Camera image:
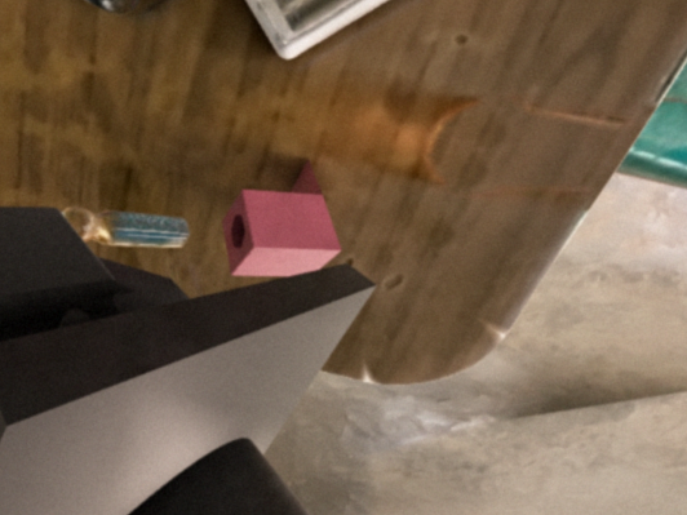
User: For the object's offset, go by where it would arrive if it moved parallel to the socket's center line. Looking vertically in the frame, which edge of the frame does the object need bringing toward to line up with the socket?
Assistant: The top edge

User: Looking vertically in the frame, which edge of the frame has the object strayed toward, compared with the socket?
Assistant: The bottom edge

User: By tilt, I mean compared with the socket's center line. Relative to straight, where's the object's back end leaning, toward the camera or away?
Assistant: It's leaning toward the camera.
